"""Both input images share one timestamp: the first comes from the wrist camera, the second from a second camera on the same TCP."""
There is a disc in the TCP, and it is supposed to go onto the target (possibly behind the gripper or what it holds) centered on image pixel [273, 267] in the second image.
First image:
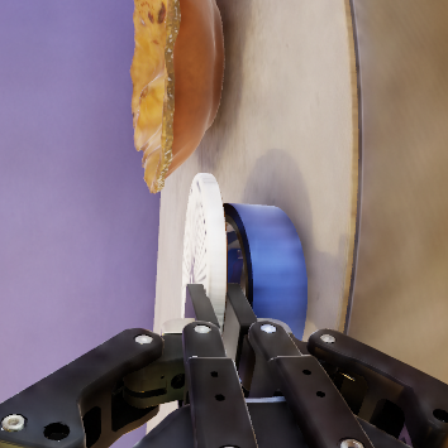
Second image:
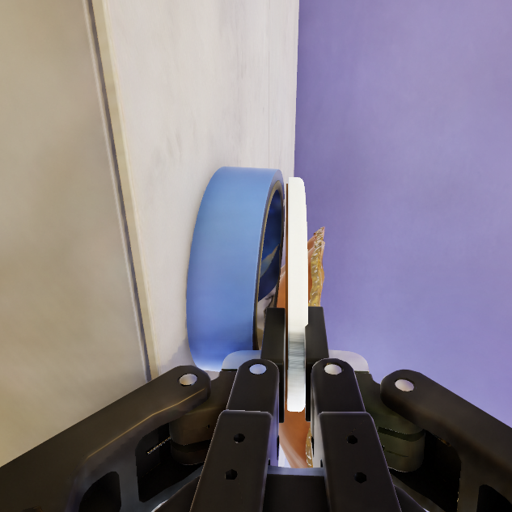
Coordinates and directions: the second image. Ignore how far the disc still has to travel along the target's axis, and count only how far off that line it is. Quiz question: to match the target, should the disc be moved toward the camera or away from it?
Toward it

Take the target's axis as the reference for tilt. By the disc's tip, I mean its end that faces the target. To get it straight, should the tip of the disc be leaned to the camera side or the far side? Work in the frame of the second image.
Lean it 4.9° to the far side.

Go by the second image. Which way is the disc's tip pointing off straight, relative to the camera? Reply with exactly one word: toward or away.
toward

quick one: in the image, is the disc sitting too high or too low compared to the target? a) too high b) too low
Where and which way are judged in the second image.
b

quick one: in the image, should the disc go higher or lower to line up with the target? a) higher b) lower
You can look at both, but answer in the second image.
a

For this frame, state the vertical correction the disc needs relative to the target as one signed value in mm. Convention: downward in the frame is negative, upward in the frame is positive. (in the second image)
+8.6 mm

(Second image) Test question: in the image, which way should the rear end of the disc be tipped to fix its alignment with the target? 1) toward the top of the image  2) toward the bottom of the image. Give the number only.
2
